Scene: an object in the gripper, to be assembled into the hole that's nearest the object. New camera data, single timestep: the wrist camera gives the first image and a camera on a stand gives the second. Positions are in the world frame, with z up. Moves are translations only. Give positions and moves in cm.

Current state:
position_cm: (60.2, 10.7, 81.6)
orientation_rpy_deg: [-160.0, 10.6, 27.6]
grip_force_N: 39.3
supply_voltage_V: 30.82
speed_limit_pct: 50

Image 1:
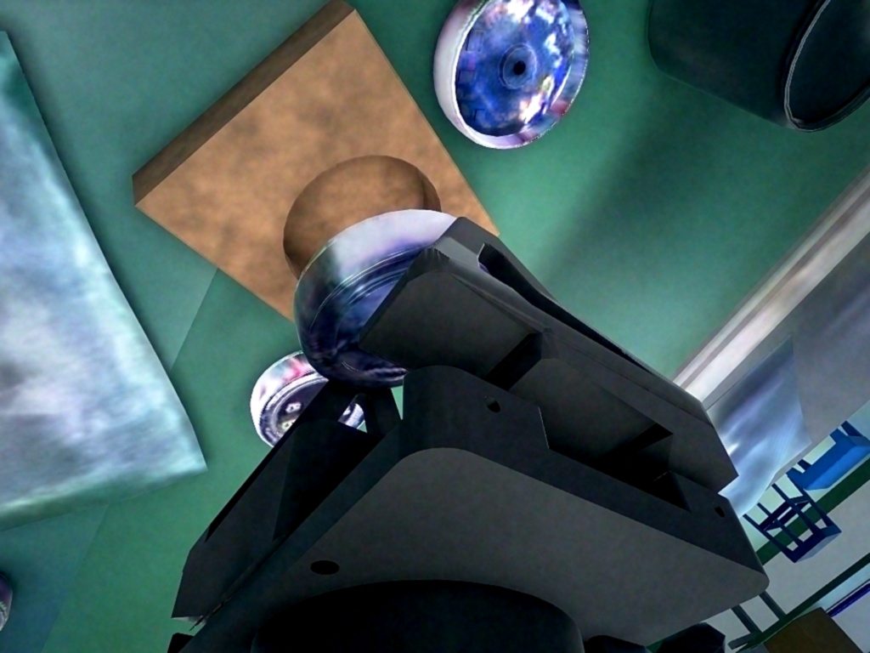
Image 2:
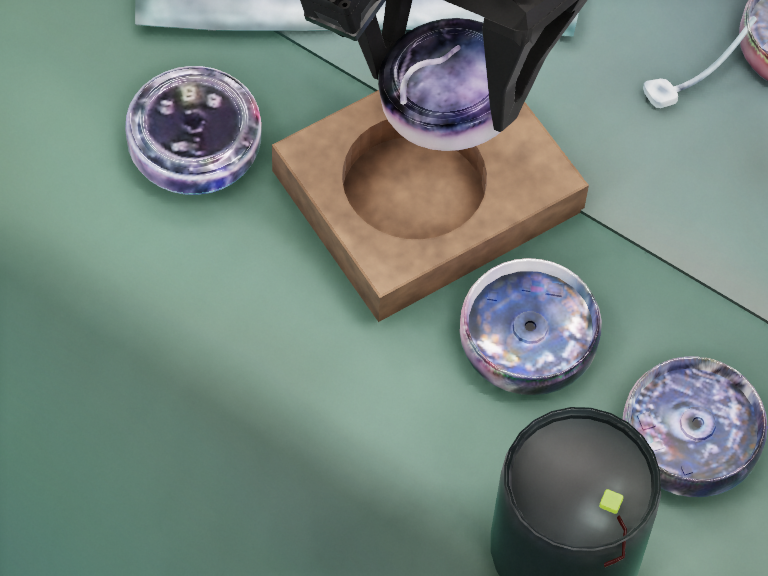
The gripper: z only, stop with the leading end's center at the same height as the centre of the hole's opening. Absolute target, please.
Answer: (60.2, 10.7, 76.0)
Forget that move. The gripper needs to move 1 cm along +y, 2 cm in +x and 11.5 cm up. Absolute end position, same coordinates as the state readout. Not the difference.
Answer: (62.2, 11.7, 93.1)
